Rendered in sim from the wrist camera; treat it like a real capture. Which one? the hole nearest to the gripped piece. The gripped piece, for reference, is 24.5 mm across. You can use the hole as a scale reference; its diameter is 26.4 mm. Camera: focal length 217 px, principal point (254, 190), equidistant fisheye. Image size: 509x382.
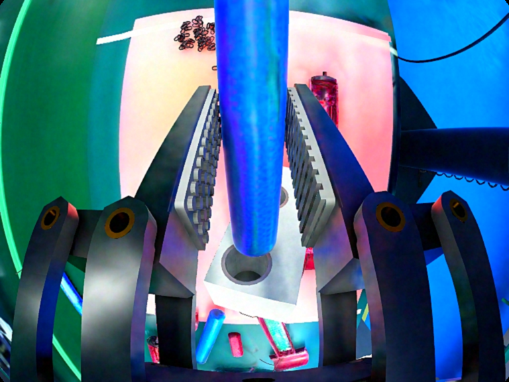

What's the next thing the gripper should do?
Tilt the gripped piece's tail end 6° toward the camera, pivoting on its leading end. Move the gripped piece 5.0 mm left and 5.9 mm toward the camera. Then guide it straight in.

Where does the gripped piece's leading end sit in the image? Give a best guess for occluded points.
(254, 241)

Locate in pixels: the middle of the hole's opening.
(246, 262)

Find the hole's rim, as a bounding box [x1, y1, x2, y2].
[224, 244, 268, 281]

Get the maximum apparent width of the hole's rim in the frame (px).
43 px

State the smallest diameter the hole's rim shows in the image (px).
38 px

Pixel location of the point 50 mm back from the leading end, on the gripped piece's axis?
(253, 165)

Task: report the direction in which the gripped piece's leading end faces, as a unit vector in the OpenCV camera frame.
[0.01, 0.80, 0.61]

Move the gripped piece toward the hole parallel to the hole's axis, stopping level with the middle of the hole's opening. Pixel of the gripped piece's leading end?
(254, 253)

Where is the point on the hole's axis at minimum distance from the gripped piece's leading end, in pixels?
(246, 250)

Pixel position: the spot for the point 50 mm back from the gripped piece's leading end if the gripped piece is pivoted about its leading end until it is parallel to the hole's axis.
(255, 172)

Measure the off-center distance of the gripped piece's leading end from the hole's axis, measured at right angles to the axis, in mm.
7.8 mm
